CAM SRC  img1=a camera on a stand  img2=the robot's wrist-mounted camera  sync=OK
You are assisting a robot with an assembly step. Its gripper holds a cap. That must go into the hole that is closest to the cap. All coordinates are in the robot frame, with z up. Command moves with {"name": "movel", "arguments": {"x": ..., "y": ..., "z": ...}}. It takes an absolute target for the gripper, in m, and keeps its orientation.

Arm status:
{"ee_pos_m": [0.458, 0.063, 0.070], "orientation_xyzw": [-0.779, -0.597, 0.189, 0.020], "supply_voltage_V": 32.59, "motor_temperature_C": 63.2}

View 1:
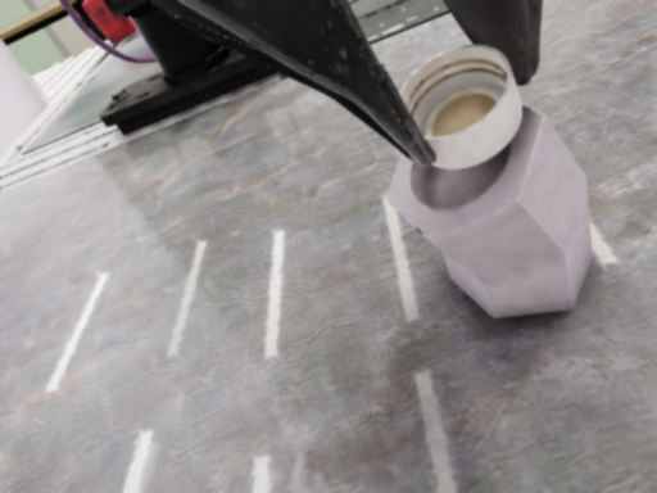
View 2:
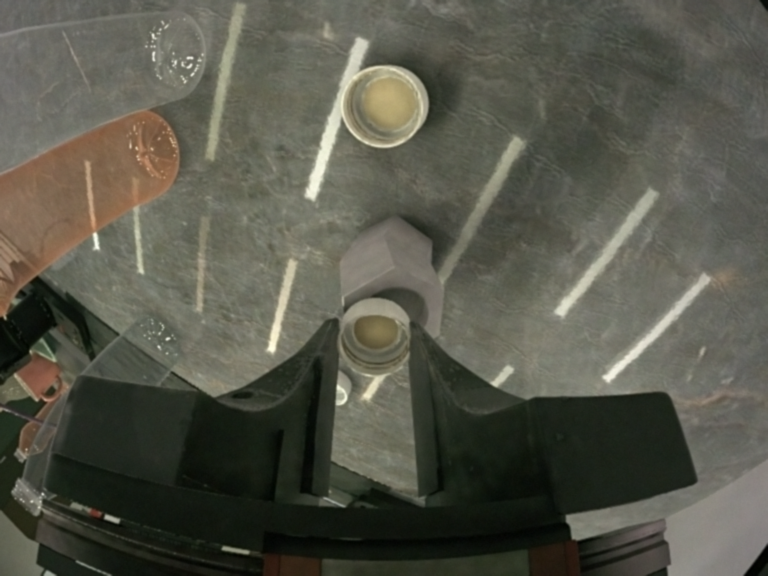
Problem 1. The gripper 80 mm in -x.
{"name": "movel", "arguments": {"x": 0.378, "y": 0.063, "z": 0.070}}
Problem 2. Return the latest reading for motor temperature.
63.2 C
